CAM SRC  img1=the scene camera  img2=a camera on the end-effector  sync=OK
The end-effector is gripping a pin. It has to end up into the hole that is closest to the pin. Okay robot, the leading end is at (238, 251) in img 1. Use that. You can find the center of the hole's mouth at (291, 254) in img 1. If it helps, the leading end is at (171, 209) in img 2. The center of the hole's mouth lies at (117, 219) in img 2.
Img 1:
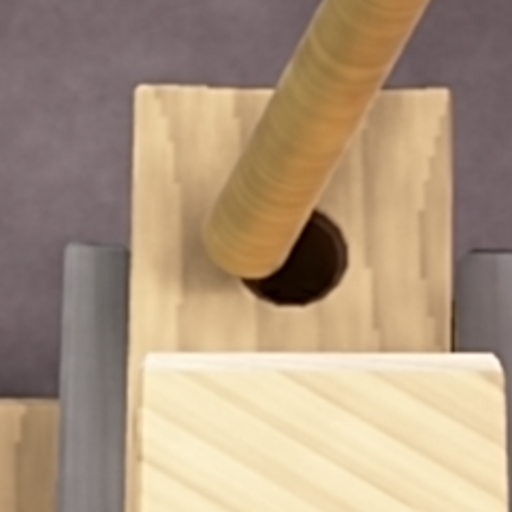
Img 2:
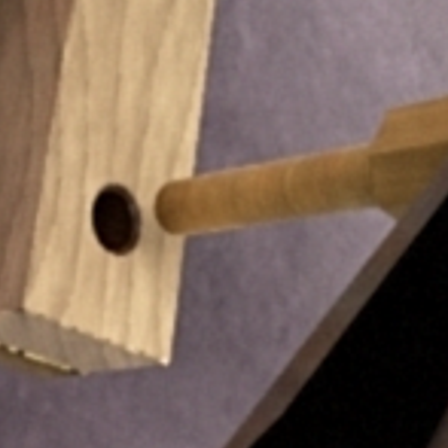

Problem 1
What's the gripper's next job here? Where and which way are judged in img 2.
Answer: Swing the pin's back end 19° away from the camera, pivoting on its leading end. Move the pin 4.0 mm towards the camera. Then push it straight in.
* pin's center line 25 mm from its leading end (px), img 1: (352, 43)
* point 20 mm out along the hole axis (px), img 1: (291, 120)
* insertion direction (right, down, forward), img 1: [0.04, 0.42, 0.91]
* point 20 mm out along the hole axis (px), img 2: (268, 194)
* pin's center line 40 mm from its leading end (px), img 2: (402, 170)
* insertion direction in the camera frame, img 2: [-0.87, 0.15, 0.46]
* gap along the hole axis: 4.1 mm
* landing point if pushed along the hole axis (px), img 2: (142, 214)
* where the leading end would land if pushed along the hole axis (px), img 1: (238, 278)
